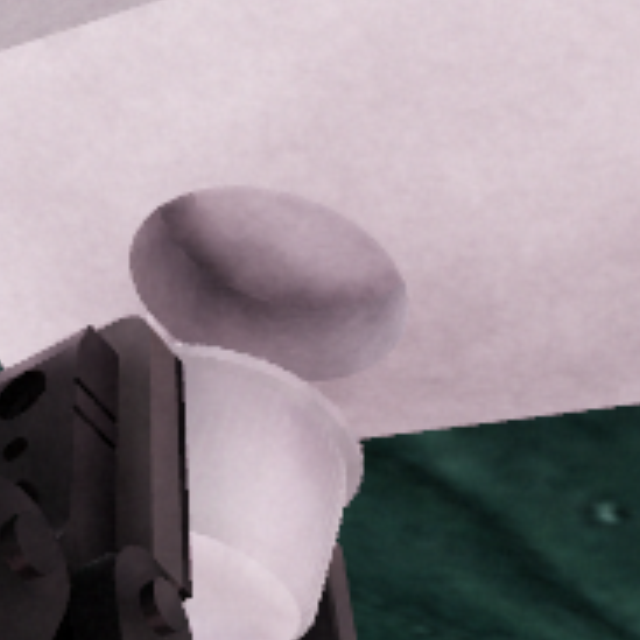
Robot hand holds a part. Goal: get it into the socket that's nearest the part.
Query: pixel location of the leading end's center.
(222, 439)
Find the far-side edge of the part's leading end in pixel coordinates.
(202, 511)
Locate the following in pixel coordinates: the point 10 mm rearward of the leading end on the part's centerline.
(201, 506)
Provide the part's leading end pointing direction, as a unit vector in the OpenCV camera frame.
[0.21, -0.79, 0.58]
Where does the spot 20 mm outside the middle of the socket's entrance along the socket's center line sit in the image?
(231, 418)
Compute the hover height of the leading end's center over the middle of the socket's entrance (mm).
19.3 mm
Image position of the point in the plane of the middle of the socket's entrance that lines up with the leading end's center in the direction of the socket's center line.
(257, 319)
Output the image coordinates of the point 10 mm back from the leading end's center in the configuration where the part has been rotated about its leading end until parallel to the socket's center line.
(202, 508)
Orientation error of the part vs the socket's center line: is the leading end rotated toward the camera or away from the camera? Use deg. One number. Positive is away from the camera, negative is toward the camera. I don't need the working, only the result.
1
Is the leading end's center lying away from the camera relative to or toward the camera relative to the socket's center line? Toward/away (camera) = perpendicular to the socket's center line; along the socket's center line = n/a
Away
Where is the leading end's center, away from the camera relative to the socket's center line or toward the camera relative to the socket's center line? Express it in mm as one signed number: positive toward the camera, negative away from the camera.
-5.7
